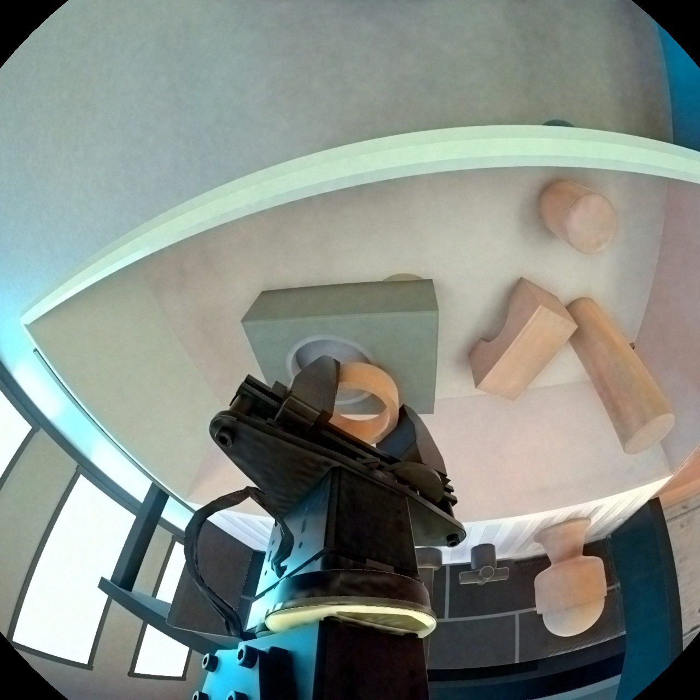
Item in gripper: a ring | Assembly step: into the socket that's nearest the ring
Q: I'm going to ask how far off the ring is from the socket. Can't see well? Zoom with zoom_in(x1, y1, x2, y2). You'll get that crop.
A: zoom_in(230, 230, 510, 510)
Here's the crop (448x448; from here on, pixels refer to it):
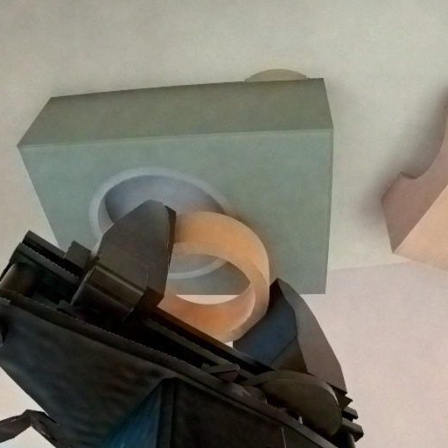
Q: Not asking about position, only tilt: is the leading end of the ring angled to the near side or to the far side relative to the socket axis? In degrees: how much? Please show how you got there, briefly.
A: Leading end at (204,266)
10 mm back along its center line: (201,286)
If it were straight, that would be at (200,290)
The difference has a component of 3.9 px to the near side
At about 2.08 px/mm, that's 3.9 / 2.08 = 1.9 mm
Its rear end leans asin(1.9 / 10) = 11° that way, so its leading end points to the far side
Final answer: Far side, 11 degrees
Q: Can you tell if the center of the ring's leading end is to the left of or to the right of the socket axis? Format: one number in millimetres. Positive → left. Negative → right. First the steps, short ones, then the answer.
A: Leading end at (204,266), socket at (162,228)
Gap along the axis ≈ 11.6 mm
Pushed straight in, it lands at (208,240)
Its miss has a component of 47.1 px right
Scale that way ≈ 3.01 px/mm
Offset = 47.1 / 3.01 = 15.6 mm
Final answer: -15.6
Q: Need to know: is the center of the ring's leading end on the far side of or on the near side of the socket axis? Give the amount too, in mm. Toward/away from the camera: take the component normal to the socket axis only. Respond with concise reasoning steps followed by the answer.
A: Leading end at (204,266), socket at (162,228)
Gap along the axis ≈ 11.6 mm
Pushed straight in, it lands at (208,240)
Its miss has a component of 2.8 px to the far side
Scale that way ≈ 2.12 px/mm
Offset = 2.8 / 2.12 = 1.3 mm
Final answer: Far side, 1.3 mm
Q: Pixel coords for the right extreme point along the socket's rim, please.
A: (228,241)
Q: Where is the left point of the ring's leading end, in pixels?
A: (141,252)
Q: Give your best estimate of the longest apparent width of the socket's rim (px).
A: 135 px
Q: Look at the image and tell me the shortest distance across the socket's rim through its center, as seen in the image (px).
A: 95 px
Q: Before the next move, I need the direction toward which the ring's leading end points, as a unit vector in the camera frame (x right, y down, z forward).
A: [0.11, -0.48, 0.87]
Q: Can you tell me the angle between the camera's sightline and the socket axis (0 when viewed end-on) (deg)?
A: 45 degrees
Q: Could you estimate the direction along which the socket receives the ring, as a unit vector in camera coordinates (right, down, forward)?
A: [0.13, -0.63, 0.76]
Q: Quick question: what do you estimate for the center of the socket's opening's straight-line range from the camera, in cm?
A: 16.4 cm
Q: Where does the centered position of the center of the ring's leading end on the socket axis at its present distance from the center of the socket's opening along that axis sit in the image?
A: (156,253)
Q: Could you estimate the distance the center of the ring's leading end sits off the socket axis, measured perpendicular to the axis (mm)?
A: 15.7 mm
